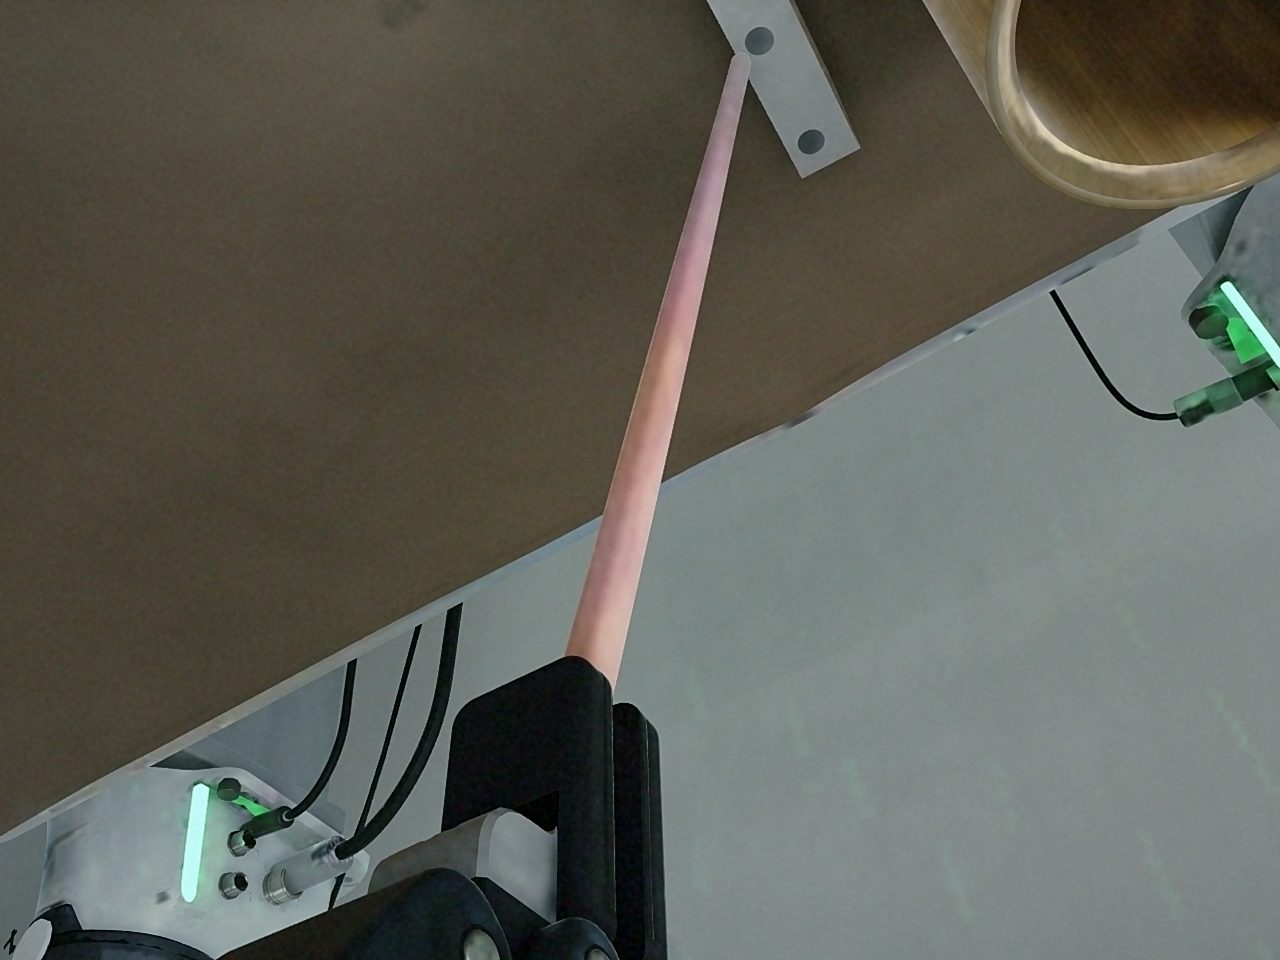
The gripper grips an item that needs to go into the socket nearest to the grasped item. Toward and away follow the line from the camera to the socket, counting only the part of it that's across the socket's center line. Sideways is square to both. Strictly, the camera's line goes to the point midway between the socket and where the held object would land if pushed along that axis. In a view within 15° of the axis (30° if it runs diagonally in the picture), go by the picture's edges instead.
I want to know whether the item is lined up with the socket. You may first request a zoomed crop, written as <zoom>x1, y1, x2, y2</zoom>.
<zoom>660, 0, 810, 150</zoom>
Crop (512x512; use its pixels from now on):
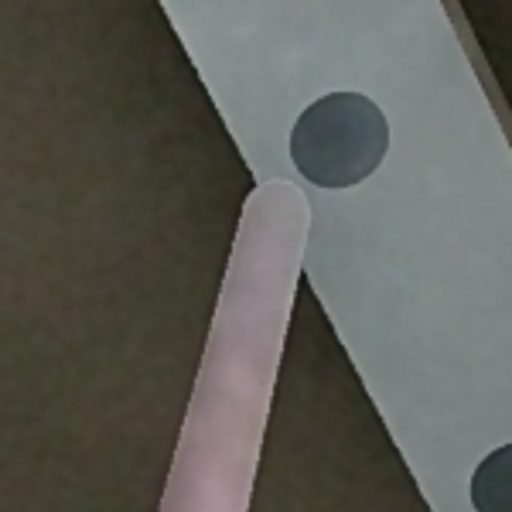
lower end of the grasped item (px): (280, 202)
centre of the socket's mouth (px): (339, 140)
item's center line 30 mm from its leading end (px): (227, 413)
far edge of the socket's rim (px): (353, 185)
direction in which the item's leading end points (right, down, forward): [0.18, -0.71, 0.68]
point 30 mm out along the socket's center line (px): (402, 326)
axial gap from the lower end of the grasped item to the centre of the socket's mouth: 0.020 m
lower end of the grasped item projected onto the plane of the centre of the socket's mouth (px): (244, 83)
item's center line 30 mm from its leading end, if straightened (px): (342, 405)
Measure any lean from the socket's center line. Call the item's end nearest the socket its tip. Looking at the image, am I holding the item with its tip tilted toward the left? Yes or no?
No
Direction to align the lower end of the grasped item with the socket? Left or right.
right
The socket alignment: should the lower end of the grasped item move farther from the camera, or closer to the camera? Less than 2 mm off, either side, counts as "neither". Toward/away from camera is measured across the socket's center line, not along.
farther
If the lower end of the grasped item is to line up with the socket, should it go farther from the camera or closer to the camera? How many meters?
farther, 0.007 m
